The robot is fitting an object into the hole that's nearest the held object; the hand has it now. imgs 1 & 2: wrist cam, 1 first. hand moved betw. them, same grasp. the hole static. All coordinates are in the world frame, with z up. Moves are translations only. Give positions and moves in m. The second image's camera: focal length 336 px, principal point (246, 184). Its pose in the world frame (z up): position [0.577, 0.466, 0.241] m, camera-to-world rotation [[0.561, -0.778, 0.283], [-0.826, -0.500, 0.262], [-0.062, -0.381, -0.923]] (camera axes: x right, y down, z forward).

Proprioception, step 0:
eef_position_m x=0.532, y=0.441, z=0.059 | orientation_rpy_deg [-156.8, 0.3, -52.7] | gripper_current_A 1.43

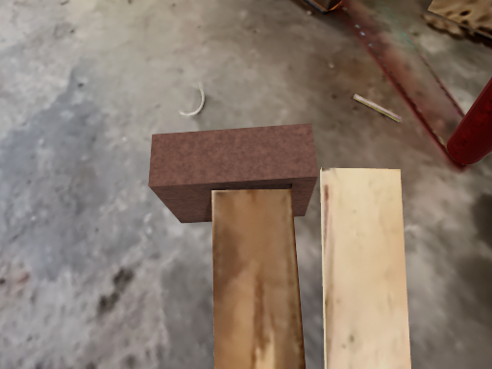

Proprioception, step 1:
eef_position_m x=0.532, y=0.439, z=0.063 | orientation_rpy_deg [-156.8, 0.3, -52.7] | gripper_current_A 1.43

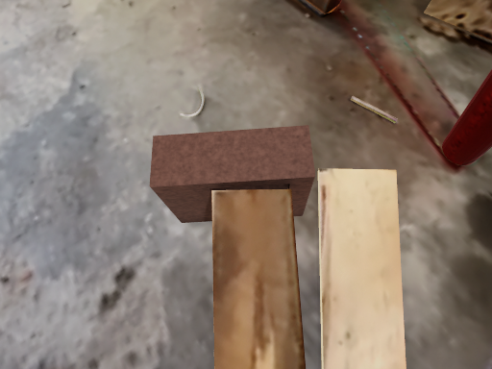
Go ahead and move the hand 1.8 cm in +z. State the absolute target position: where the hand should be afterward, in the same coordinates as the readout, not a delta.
x=0.532, y=0.439, z=0.081

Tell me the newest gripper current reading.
1.43 A

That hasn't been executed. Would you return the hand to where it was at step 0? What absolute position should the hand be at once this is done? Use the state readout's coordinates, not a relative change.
x=0.532, y=0.441, z=0.059
